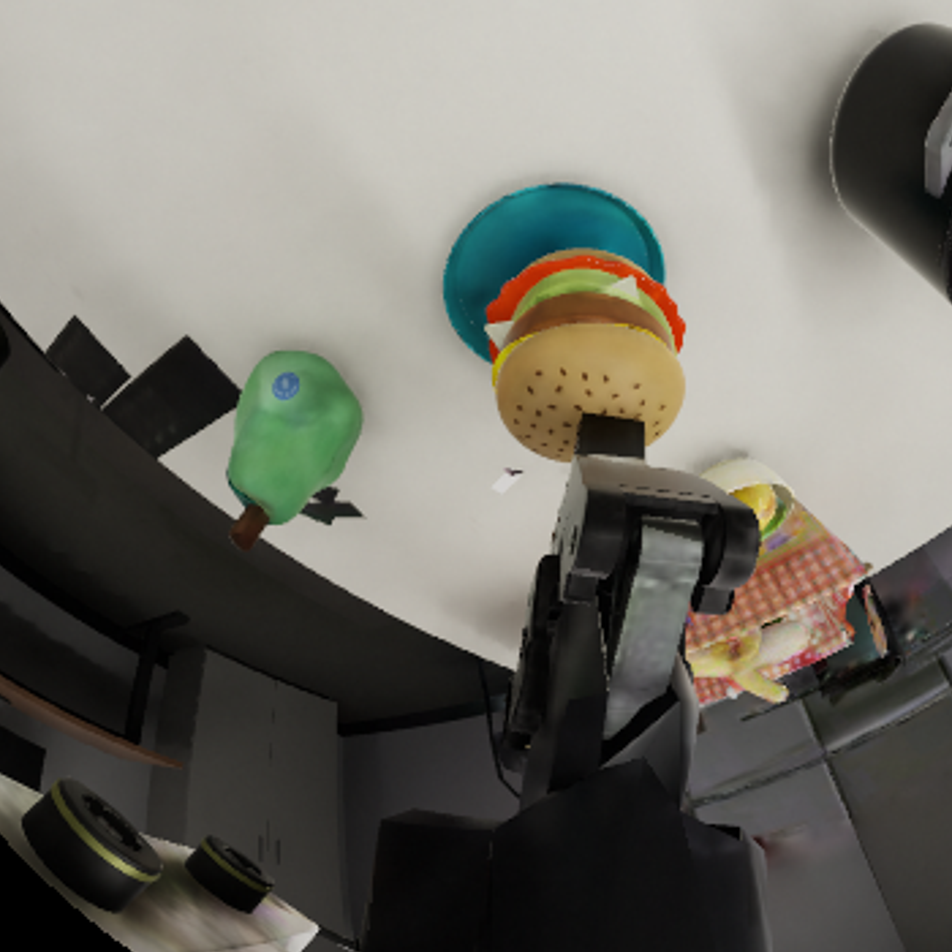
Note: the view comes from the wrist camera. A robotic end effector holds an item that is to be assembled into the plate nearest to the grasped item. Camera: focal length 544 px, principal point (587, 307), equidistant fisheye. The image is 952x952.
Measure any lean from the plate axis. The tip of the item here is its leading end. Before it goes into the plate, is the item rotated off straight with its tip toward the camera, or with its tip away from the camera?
It's rotated with its tip toward the camera.
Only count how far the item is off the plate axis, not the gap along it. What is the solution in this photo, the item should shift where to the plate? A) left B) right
A
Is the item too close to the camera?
No.
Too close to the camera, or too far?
Too far.
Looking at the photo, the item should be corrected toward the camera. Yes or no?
Yes
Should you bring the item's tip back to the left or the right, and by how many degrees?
The left, 9.4°
